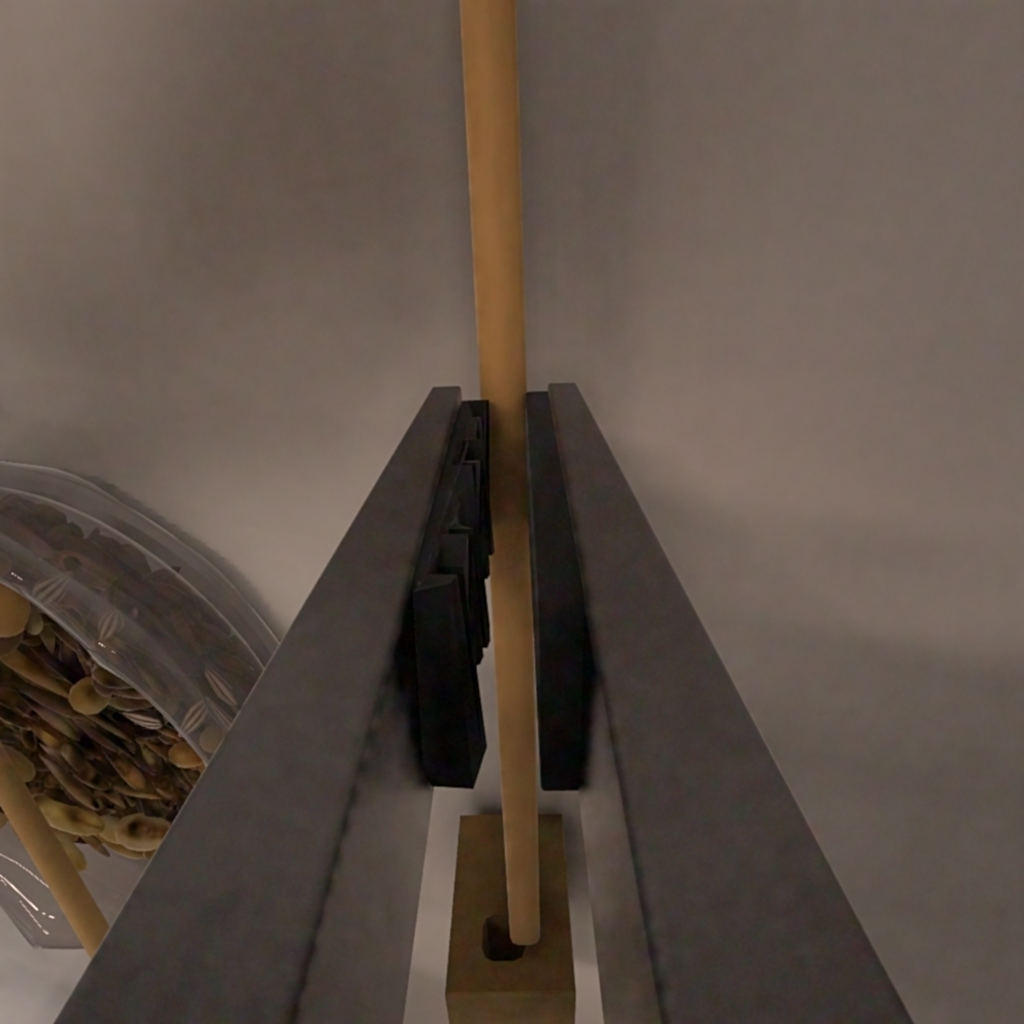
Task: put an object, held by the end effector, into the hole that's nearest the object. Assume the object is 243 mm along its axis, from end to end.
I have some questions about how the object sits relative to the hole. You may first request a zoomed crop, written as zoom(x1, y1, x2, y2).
zoom(470, 860, 610, 1000)
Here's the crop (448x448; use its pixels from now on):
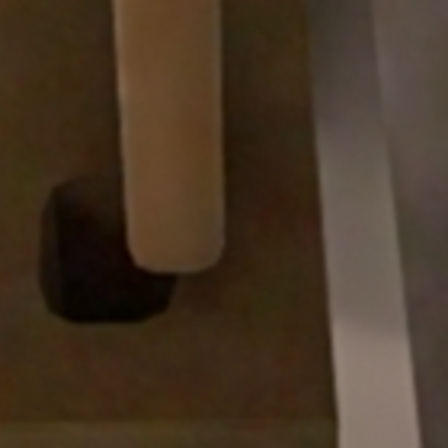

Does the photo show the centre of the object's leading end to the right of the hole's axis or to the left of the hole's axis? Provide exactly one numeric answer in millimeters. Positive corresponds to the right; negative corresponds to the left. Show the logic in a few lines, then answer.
Leading end at (176, 227), hole at (107, 247)
Gap along the axis ≈ 2.2 mm
Pushed straight in, it lands at (176, 243)
Its miss has a component of 68.8 px to the right
Scale that way ≈ 13.49 px/mm
Offset = 68.8 / 13.49 = 5.1 mm
Answer: 5.1

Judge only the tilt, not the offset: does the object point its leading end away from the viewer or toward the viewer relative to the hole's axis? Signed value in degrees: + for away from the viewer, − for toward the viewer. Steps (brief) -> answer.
If it were straight, the object would be seen about 28° from end-on
It's seen about 27° from end-on
Its back end leans 28 - 27 = 1° toward the viewer, so its leading end points away from the viewer
Answer: 1
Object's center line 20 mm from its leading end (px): (169, 65)
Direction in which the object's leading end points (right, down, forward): [0.03, 0.88, 0.47]
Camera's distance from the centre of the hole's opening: 17.7 cm
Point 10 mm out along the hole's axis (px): (102, 168)
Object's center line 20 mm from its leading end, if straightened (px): (170, 62)
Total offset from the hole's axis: 5.1 mm
